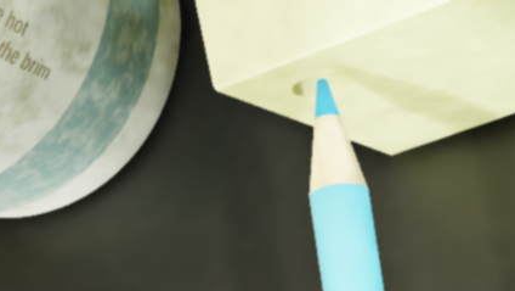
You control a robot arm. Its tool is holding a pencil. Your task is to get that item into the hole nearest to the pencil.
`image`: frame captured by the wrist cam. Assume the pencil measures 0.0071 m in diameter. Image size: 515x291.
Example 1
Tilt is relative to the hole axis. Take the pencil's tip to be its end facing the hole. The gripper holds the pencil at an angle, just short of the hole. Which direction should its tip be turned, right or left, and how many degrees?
Left, 3 degrees
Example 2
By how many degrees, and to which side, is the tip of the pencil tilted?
3° to the right
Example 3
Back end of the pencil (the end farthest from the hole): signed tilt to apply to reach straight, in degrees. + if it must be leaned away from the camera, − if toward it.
4°
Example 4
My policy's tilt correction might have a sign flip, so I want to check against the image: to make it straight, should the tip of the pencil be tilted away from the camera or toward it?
The tip should be tilted toward the camera.
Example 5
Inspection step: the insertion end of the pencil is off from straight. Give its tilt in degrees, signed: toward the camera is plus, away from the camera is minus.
-4°
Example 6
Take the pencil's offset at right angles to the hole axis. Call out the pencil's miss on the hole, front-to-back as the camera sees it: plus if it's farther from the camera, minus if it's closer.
-9.3 mm
